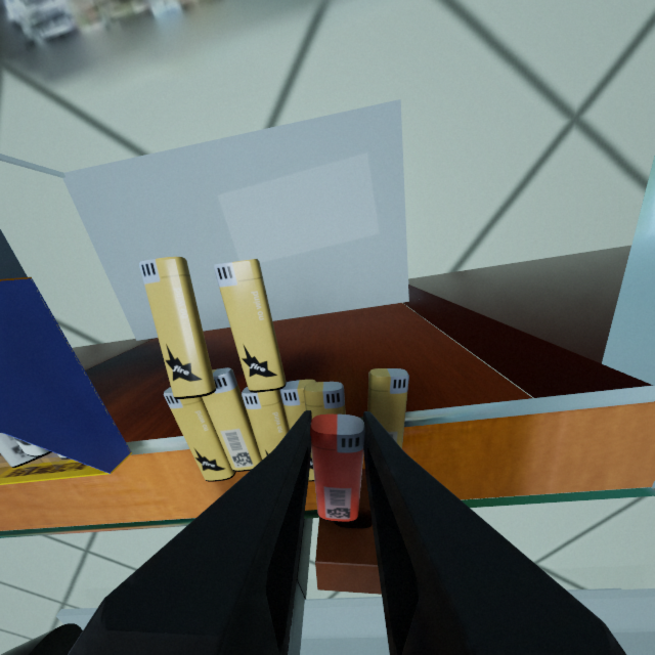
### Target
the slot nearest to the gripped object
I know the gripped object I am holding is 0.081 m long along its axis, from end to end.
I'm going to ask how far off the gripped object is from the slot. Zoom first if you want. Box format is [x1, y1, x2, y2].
[240, 380, 430, 570]
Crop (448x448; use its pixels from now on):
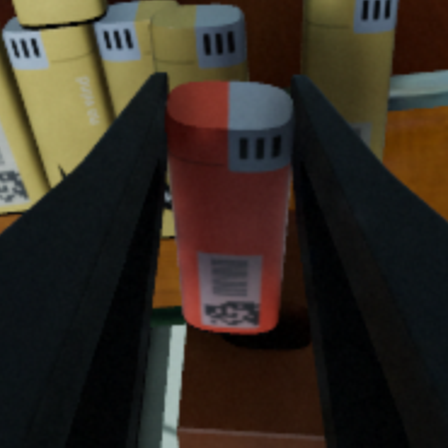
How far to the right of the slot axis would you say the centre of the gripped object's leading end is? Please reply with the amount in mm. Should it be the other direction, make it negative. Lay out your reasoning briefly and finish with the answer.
Leading end at (230, 309), slot at (266, 323)
Gap along the axis ≈ 10.0 mm
Pushed straight in, it lands at (231, 334)
Its miss has a component of 34.8 px to the left
Scale that way ≈ 3.73 px/mm
Offset = 34.8 / 3.73 = 9.3 mm
Final answer: -9.3
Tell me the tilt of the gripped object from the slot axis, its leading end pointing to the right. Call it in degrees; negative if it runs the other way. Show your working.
Leading end at (230, 309)
50 mm back along its center line: (229, 198)
If it were straight, that would be at (225, 161)
The difference has a component of 5.1 px to the right
At about 4.48 px/mm, that's 5.1 / 4.48 = 1.1 mm
Its rear end leans asin(1.1 / 50) = 1° that way, so its leading end points to the left
Final answer: -1
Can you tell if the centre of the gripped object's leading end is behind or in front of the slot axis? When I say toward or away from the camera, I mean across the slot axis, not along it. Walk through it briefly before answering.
Leading end at (230, 309), slot at (266, 323)
Gap along the axis ≈ 10.0 mm
Pushed straight in, it lands at (231, 334)
Its miss has a component of 12.8 px toward the viewer
Scale that way ≈ 4.21 px/mm
Offset = 12.8 / 4.21 = 3.0 mm
Final answer: in front
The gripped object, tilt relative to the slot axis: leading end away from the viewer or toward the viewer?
away
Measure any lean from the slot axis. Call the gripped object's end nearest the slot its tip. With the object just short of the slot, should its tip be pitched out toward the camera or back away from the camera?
Out toward the camera
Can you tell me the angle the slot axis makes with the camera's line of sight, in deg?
31°
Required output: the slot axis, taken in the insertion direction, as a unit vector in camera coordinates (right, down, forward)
[0.04, 0.95, 0.31]
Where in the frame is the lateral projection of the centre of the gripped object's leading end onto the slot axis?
(265, 297)
